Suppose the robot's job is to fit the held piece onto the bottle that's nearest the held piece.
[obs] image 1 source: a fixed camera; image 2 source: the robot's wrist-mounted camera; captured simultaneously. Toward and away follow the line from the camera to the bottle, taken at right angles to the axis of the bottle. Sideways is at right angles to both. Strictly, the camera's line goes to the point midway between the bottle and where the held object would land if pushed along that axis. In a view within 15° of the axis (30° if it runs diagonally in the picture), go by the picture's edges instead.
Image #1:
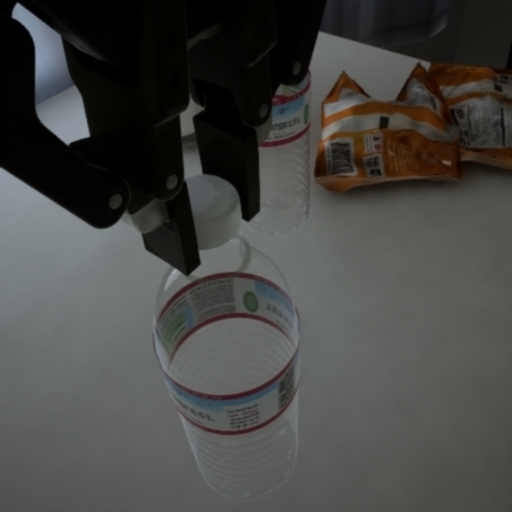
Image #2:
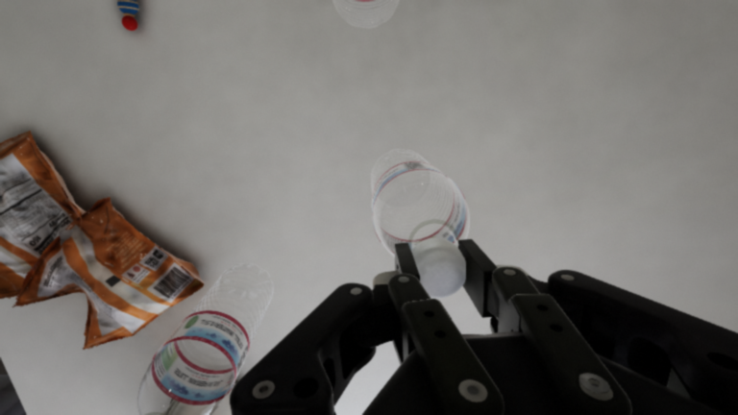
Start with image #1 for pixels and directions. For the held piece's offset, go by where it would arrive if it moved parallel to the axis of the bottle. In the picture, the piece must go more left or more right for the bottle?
More right
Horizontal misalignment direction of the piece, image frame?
left
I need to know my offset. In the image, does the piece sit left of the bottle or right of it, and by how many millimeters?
Left of it, 1.7 mm
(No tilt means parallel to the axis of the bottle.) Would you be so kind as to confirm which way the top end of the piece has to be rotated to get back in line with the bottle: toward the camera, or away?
Away
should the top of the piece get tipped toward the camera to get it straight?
no
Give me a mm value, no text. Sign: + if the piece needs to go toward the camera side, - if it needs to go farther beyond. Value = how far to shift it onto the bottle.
5.4
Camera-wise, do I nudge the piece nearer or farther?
nearer
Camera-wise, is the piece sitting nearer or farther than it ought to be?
farther
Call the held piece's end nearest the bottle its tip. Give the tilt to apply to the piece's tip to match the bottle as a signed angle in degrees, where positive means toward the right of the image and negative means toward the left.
+2°
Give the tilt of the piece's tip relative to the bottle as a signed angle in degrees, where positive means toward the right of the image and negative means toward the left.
-2°
